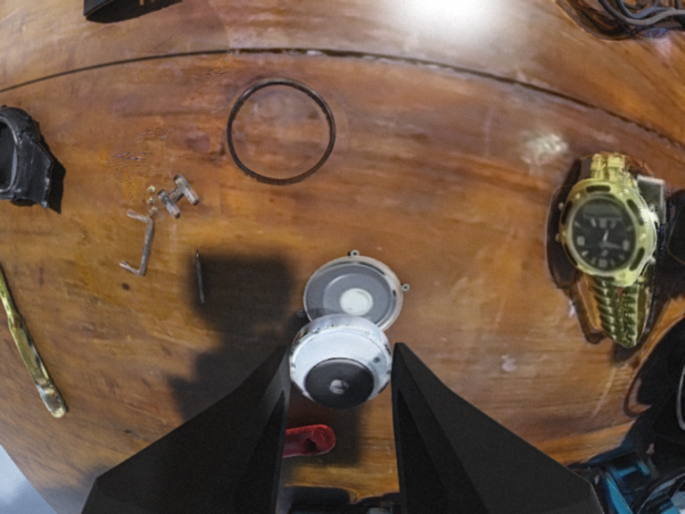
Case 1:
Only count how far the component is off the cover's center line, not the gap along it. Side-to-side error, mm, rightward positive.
-5 mm
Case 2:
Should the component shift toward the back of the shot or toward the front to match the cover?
Toward the front
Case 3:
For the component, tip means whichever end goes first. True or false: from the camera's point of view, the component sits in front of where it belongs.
False
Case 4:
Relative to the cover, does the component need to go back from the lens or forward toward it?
Forward toward the lens, 3 mm.
